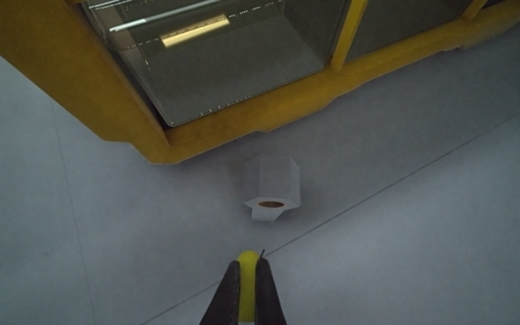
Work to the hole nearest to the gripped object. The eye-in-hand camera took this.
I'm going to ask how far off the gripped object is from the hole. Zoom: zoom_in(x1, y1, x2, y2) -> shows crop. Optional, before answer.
zoom_in(180, 145, 360, 325)
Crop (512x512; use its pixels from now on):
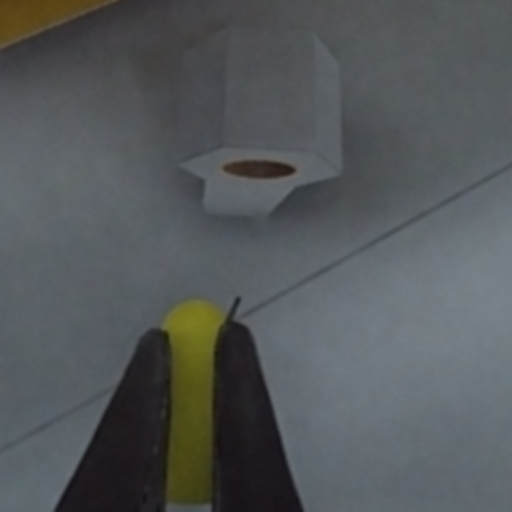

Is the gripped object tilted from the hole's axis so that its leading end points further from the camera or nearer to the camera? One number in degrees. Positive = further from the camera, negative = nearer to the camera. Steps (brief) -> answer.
Leading end at (198, 300)
20 mm back along its center line: (191, 452)
If it were straight, that would be at (189, 455)
The difference has a component of 2.2 px further from the camera
At about 0.97 px/mm, that's 2.2 / 0.97 = 2.3 mm
Its rear end leans asin(2.3 / 20) = 7° that way, so its leading end points nearer to the camera
Answer: -7

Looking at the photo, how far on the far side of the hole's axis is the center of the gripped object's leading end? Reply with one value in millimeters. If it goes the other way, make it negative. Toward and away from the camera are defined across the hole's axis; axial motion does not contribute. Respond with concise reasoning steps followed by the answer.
Leading end at (198, 300), hole at (259, 169)
Gap along the axis ≈ 20.9 mm
Pushed straight in, it lands at (205, 163)
Its miss has a component of 4.7 px nearer to the camera
Scale that way ≈ 1.57 px/mm
Offset = 4.7 / 1.57 = 3.0 mm
Answer: -3.0

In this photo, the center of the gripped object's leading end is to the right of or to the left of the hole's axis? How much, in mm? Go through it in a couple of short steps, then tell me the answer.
Leading end at (198, 300), hole at (259, 169)
Gap along the axis ≈ 20.9 mm
Pushed straight in, it lands at (205, 163)
Its miss has a component of 53.7 px to the left
Scale that way ≈ 6.14 px/mm
Offset = 53.7 / 6.14 = 8.7 mm
Answer: Left, 8.7 mm

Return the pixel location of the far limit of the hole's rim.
(257, 178)

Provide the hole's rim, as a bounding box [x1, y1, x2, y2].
[222, 160, 296, 178]
